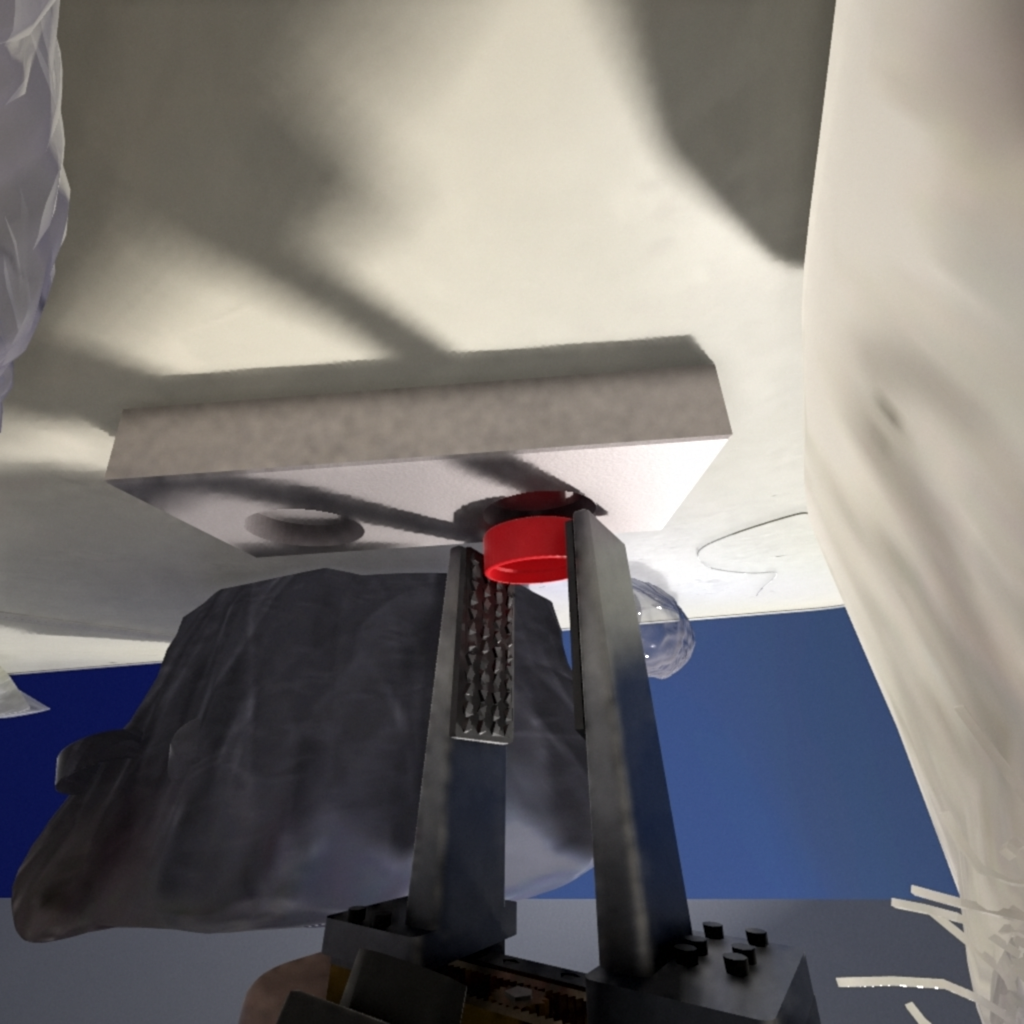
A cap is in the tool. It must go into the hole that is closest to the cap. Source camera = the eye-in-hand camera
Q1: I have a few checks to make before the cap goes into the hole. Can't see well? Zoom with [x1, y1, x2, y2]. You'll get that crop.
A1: [470, 420, 680, 630]
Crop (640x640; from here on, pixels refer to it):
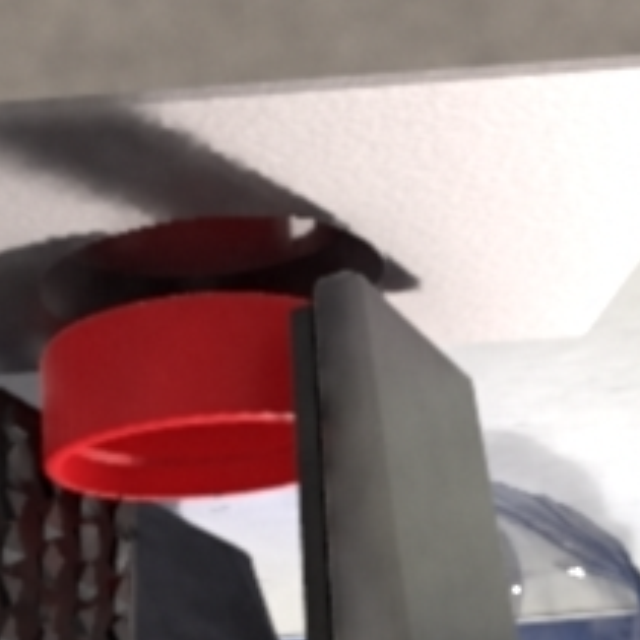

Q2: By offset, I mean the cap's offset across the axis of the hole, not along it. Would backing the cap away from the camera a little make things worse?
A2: Yes

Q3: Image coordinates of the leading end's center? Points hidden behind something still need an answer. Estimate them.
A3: [199, 345]

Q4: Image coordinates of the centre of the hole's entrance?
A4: [211, 284]

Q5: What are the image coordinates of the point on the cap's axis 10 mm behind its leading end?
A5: [207, 447]

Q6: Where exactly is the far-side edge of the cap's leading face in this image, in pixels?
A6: [203, 391]

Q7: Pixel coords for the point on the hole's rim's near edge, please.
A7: [206, 216]

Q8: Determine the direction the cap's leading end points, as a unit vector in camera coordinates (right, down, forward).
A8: [-0.06, -0.93, 0.36]

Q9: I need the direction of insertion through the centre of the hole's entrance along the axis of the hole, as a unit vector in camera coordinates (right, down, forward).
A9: [-0.06, -0.93, 0.36]

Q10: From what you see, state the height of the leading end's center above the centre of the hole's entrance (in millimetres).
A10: 2.9 mm

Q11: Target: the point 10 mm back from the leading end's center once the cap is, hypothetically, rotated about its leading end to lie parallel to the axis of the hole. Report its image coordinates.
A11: [207, 447]
